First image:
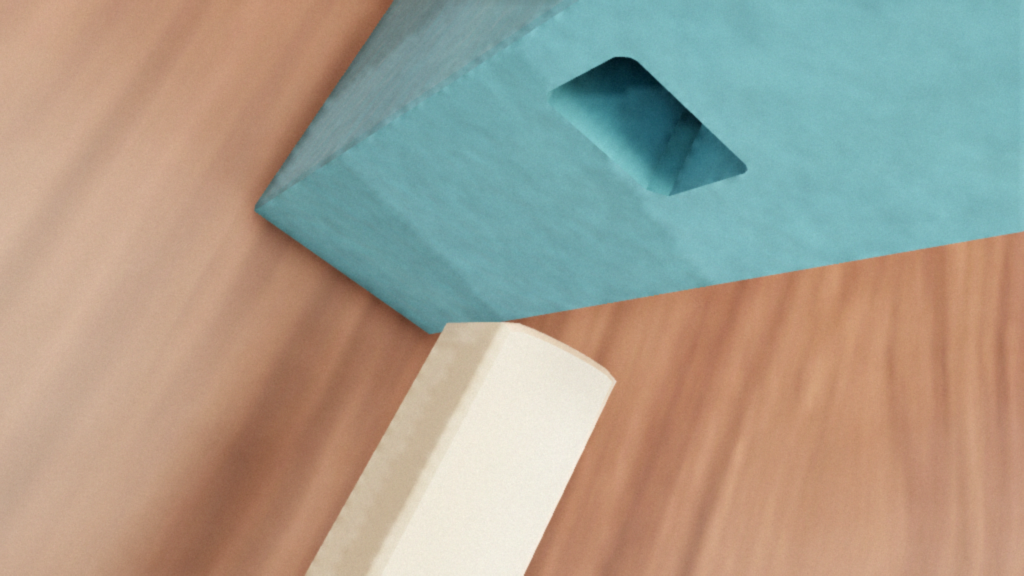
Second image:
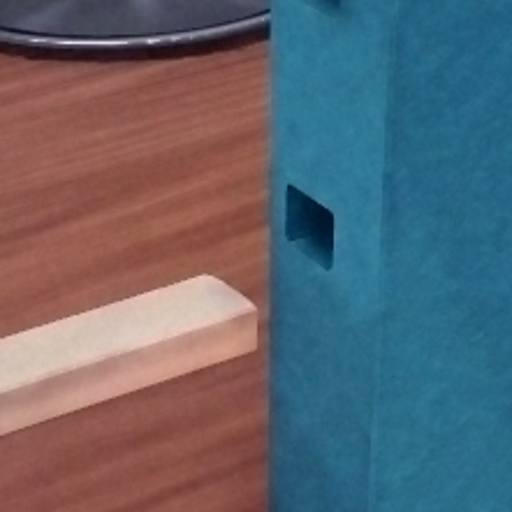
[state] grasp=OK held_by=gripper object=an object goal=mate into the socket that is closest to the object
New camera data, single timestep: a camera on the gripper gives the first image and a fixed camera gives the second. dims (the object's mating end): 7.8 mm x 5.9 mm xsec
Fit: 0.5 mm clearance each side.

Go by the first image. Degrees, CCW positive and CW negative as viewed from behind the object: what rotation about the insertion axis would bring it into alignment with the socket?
6°
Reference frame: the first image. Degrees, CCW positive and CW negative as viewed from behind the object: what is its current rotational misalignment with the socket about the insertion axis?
-6°
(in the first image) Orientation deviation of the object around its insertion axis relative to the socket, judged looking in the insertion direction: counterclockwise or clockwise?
clockwise
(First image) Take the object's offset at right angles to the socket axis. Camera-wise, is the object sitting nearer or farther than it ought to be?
farther
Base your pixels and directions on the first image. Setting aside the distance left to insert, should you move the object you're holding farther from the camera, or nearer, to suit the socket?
Nearer
